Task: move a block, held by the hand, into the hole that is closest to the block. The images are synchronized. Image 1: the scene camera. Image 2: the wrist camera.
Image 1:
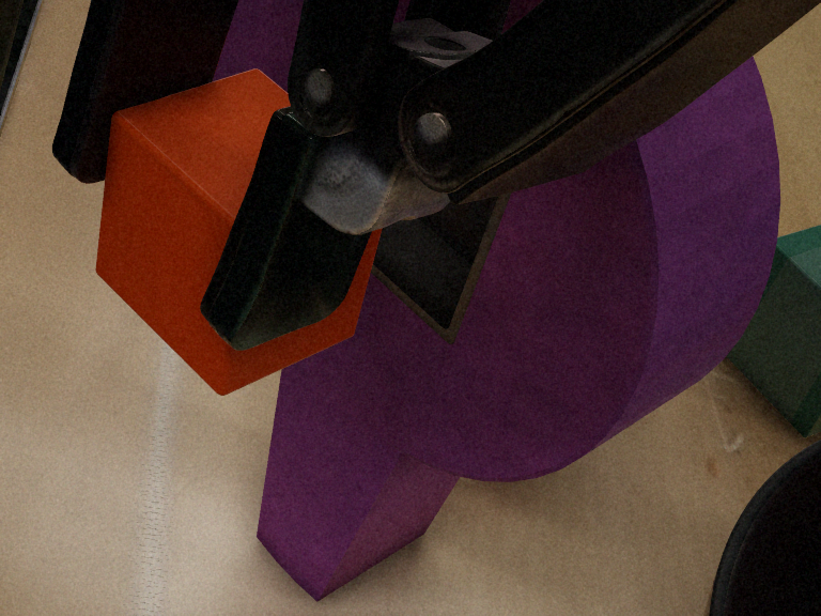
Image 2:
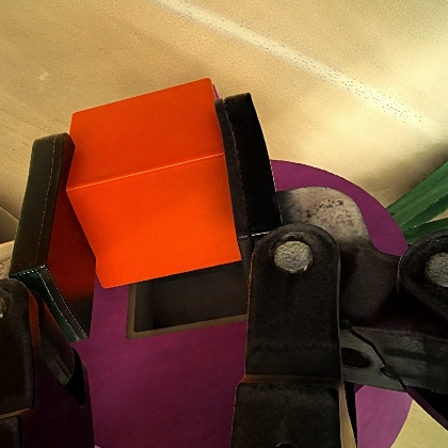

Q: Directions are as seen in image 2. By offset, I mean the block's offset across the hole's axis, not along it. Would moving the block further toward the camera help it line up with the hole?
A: No
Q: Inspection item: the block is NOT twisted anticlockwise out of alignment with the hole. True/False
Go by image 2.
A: False
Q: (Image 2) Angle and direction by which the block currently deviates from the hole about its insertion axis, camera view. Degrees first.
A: 3° counterclockwise
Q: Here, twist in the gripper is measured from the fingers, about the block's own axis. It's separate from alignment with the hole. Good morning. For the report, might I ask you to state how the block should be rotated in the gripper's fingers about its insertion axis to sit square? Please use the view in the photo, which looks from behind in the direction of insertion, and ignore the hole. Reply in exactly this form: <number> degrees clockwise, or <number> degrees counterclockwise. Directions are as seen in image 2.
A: 3 degrees clockwise
